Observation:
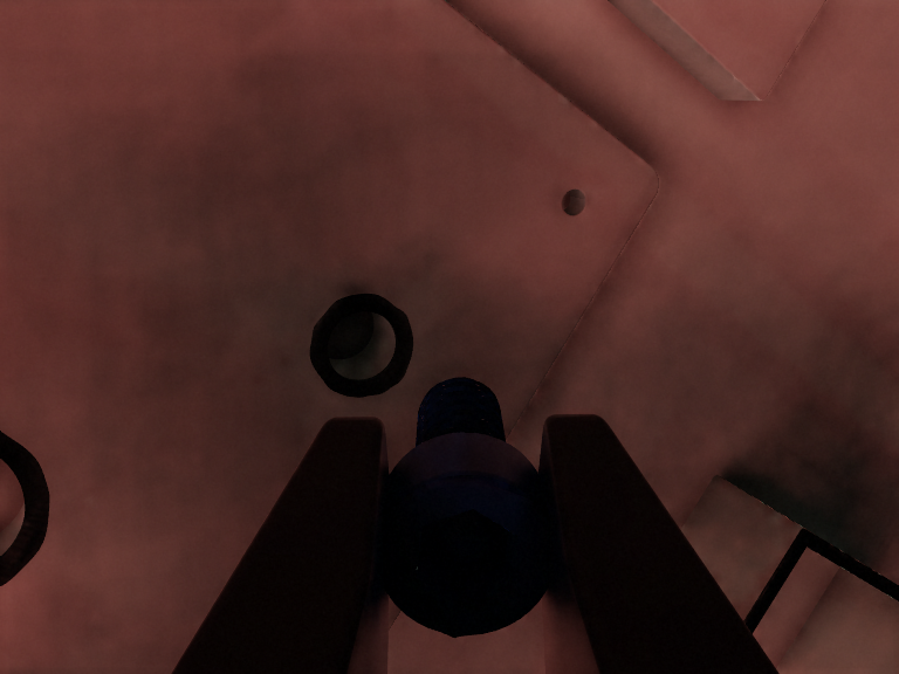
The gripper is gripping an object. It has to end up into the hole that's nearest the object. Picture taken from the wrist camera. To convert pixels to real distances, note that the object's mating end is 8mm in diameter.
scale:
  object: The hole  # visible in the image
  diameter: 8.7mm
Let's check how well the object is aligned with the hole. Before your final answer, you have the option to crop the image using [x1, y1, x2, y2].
[290, 164, 800, 674]
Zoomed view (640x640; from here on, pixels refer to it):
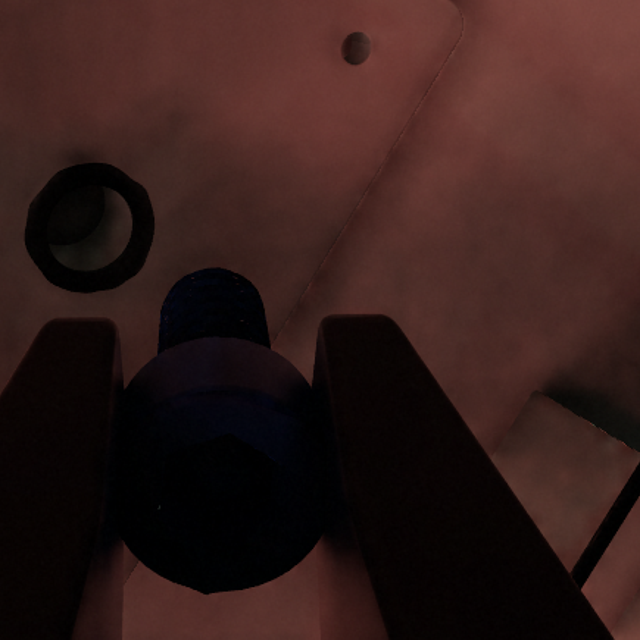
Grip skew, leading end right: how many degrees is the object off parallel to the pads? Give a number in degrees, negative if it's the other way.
0
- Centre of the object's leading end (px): [212, 314]
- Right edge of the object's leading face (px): [265, 314]
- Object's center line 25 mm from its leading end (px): [220, 469]
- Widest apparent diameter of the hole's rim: 92 px
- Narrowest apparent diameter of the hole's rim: 83 px
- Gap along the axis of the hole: 25 mm
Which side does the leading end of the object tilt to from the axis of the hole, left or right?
Right
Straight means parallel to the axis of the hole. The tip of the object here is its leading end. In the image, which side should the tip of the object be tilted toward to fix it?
Left
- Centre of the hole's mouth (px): [91, 229]
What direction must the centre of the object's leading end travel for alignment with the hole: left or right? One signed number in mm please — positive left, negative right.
2
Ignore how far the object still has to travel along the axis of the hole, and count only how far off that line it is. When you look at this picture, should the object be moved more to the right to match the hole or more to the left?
left
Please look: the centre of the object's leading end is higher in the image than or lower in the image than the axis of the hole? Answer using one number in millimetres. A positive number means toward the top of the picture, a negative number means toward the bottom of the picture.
0
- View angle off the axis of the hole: 22°
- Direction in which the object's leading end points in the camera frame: [-0.01, -0.27, 0.96]
